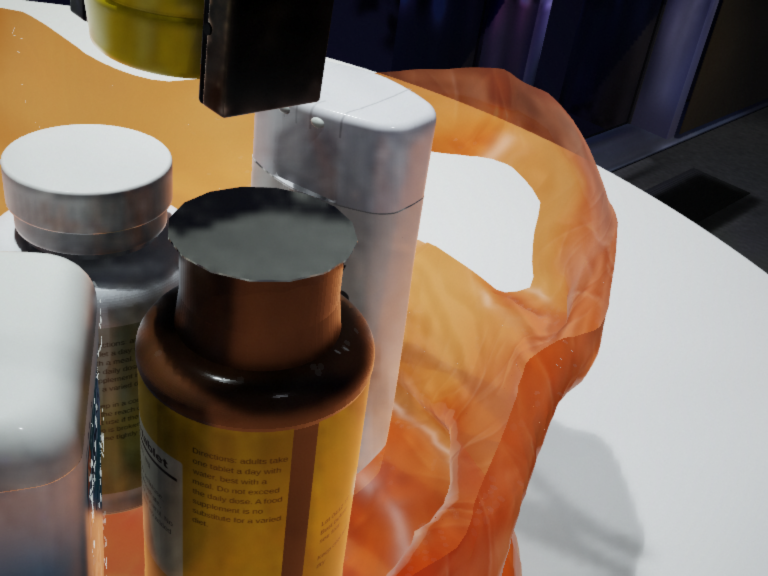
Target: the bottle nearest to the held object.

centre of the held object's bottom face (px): (201, 32)
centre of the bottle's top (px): (263, 229)
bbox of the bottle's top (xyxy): [167, 186, 356, 280]
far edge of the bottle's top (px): (262, 186)
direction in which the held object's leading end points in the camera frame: [-0.11, 0.78, 0.61]
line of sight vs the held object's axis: 68 degrees
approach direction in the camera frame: [-0.12, 0.83, 0.54]
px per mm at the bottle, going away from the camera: 2.5
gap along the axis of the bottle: 33.3 mm
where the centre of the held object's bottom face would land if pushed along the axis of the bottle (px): (199, 192)
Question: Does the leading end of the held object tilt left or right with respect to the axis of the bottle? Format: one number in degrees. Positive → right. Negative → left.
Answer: 1
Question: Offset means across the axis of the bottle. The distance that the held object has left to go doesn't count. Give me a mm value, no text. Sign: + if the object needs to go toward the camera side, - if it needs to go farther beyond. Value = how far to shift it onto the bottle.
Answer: 14.5
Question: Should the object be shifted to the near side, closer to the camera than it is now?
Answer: Yes
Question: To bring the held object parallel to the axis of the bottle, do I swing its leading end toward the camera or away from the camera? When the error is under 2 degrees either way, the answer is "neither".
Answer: toward
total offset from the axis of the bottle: 19.4 mm
